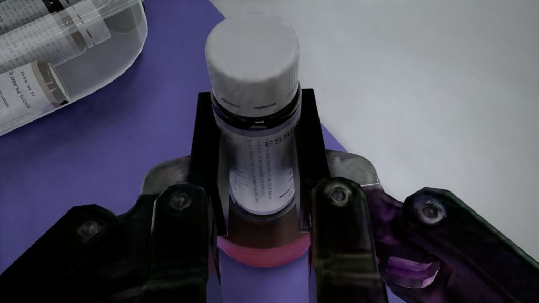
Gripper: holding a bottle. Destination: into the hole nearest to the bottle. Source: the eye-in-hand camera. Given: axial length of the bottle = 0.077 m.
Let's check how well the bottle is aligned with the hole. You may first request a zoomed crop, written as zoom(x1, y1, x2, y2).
zoom(80, 20, 360, 300)
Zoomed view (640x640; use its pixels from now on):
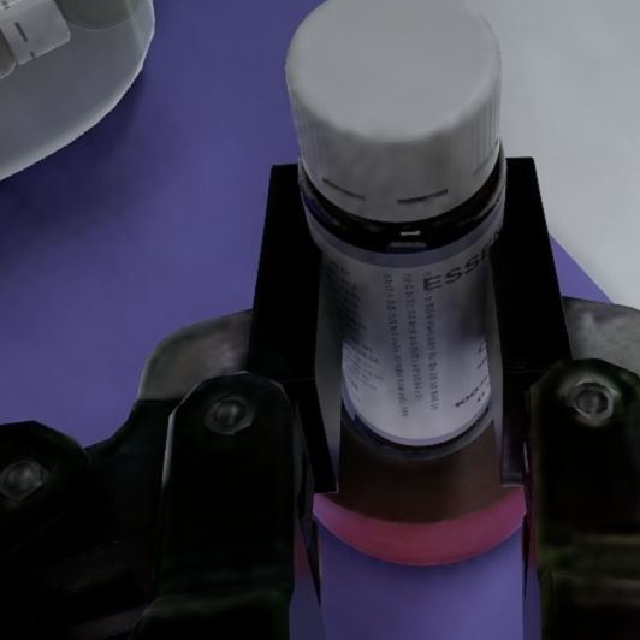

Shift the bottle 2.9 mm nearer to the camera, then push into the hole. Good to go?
Not yet. That move goes the wrong way. Move the bottle 2.9 mm further from the camera. Then slide it straight in.

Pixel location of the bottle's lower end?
(420, 388)

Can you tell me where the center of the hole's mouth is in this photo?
(419, 375)

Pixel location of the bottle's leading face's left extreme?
(350, 394)

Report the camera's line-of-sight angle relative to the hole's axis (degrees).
25

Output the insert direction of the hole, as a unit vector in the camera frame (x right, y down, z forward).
[0.02, 0.49, 0.87]

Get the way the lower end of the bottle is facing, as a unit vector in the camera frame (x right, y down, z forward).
[0.02, 0.50, 0.87]

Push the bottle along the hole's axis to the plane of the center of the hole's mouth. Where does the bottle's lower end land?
(420, 391)
